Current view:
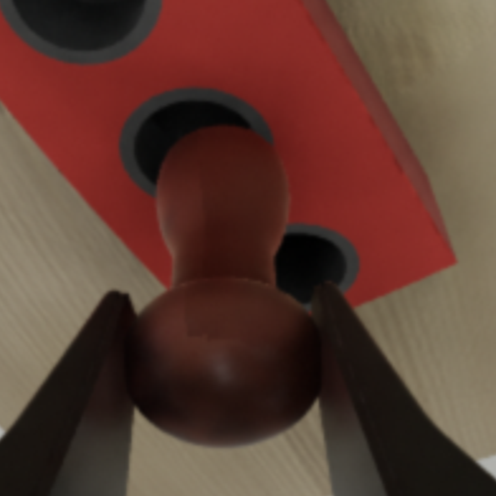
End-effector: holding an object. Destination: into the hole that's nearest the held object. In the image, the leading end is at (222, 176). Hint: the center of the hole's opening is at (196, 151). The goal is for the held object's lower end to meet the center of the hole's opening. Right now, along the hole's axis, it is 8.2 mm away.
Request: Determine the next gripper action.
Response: Swing the object's rear end 6 degrees away from the camera, pivoting on its leading end. Move the object 5.2 mm left. Then push it straight in.
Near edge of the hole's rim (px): (197, 100)
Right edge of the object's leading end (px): (285, 177)
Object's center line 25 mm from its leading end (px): (222, 260)
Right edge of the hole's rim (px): (259, 153)
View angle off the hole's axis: 38 degrees
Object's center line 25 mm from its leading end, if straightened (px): (222, 271)
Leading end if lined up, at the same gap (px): (195, 177)
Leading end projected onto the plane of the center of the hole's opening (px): (222, 150)
